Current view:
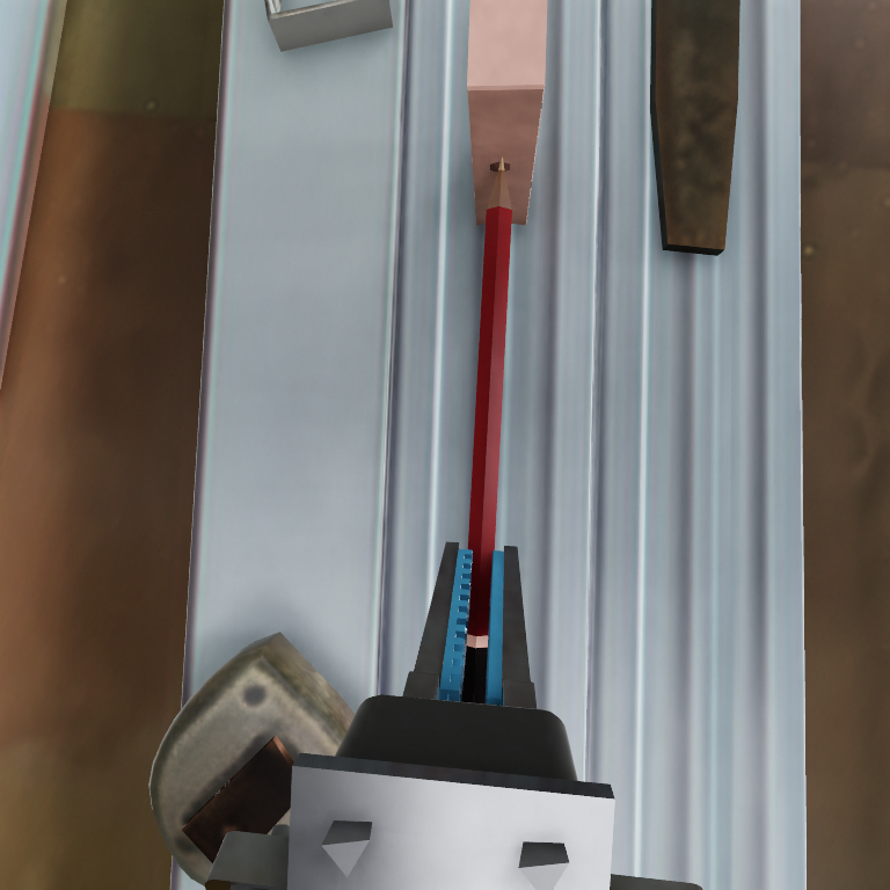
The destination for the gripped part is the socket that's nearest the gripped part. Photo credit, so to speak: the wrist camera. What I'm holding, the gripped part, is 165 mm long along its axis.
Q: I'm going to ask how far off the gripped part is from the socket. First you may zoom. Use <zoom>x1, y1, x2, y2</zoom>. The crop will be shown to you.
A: <zoom>450, 110, 590, 250</zoom>
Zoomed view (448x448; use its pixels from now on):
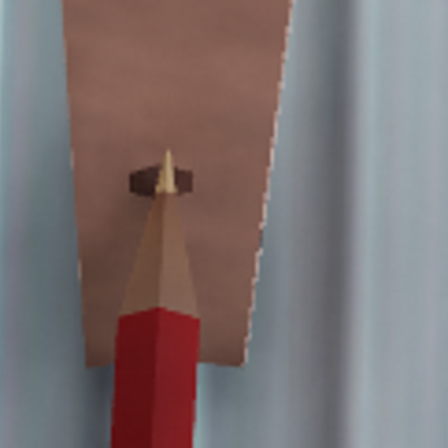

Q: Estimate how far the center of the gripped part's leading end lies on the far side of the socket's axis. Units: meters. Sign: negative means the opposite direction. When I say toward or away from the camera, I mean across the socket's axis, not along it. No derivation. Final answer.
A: -0.007

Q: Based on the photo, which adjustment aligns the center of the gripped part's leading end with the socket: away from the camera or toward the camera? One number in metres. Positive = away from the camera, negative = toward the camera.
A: 0.007

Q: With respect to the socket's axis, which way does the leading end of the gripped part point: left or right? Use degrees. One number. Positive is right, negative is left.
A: 1
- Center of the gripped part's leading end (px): [167, 152]
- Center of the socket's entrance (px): [160, 182]
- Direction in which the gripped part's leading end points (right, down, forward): [0.06, -1.00, 0.06]
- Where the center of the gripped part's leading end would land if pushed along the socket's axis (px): [168, 138]
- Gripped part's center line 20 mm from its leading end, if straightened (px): [160, 374]
